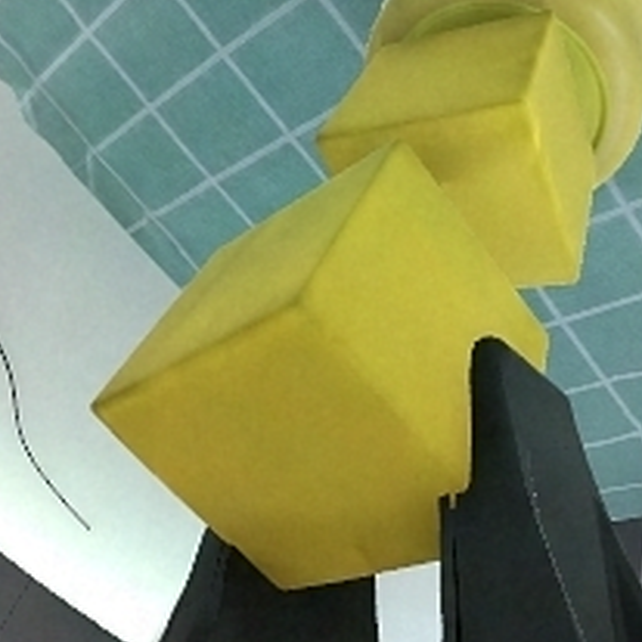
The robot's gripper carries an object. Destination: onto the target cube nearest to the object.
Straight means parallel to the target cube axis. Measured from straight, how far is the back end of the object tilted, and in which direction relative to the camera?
9°, toward the camera
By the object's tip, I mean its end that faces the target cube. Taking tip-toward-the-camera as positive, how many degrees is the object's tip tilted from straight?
-9 degrees
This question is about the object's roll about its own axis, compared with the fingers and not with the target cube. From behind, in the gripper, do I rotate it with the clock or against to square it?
with
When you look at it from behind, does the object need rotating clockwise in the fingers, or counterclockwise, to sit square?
clockwise
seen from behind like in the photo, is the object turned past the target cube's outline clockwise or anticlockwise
anticlockwise
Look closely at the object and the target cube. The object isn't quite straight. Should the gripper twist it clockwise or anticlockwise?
clockwise
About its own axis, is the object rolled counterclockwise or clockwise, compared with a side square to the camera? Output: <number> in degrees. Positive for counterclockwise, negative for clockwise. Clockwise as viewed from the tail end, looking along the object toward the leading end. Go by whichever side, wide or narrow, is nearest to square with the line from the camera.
-32
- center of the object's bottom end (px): (377, 293)
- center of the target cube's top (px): (447, 213)
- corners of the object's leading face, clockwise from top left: (215, 249), (402, 132), (551, 335), (358, 413)
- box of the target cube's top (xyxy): [309, 99, 580, 300]
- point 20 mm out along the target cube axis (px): (411, 301)
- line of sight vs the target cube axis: 41°
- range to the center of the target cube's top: 11.7 cm
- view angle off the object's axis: 39°
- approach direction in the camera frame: [0.29, -0.57, 0.77]
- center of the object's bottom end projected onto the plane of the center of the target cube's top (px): (418, 204)
